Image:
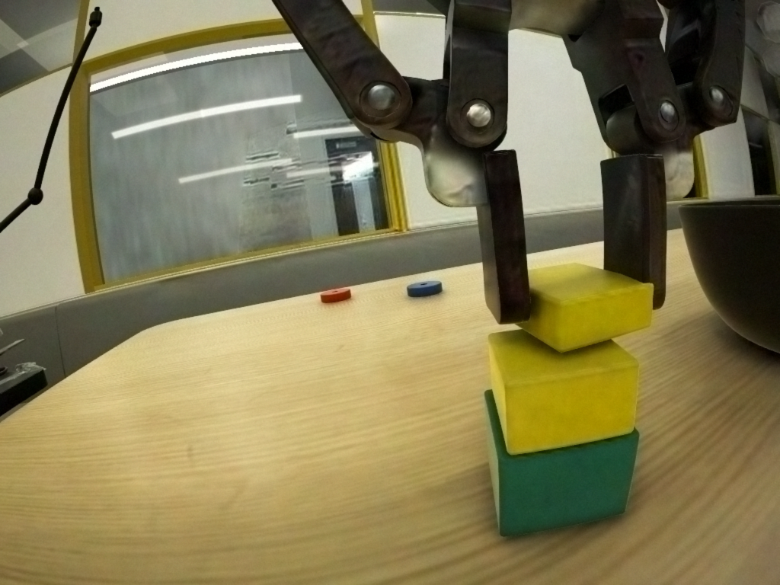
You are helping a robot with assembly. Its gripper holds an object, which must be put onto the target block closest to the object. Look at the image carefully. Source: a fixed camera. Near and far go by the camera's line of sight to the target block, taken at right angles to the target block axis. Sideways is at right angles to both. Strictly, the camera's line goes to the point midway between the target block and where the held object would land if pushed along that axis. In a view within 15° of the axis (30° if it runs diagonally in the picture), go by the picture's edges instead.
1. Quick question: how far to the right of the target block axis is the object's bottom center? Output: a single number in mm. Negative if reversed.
4
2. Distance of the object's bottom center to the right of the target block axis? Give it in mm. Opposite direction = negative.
4
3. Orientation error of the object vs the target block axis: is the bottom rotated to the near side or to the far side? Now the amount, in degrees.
Far side, 3°
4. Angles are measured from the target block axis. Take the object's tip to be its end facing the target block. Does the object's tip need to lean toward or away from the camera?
It needs to lean toward the camera.
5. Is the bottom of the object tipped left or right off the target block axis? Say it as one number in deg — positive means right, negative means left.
-3
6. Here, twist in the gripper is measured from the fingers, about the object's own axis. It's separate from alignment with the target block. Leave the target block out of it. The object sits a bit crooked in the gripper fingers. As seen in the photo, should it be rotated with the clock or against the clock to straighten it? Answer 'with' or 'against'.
with
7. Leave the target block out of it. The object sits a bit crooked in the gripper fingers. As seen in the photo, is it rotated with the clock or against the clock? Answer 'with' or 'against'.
against
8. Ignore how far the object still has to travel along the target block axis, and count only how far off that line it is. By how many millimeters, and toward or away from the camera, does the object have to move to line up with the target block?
12 mm toward the camera.
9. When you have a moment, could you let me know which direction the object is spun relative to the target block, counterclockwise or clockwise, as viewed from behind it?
Counterclockwise
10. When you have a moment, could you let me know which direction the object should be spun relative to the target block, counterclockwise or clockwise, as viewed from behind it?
Clockwise
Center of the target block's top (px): x=554, y=344
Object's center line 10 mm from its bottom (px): x=570, y=281
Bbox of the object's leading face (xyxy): [494, 297, 653, 355]
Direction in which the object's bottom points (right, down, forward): [0.12, 0.97, 0.23]
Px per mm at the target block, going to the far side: 1.5
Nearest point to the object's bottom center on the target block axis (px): x=554, y=336
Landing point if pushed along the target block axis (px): x=570, y=328
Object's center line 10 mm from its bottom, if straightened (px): x=568, y=281
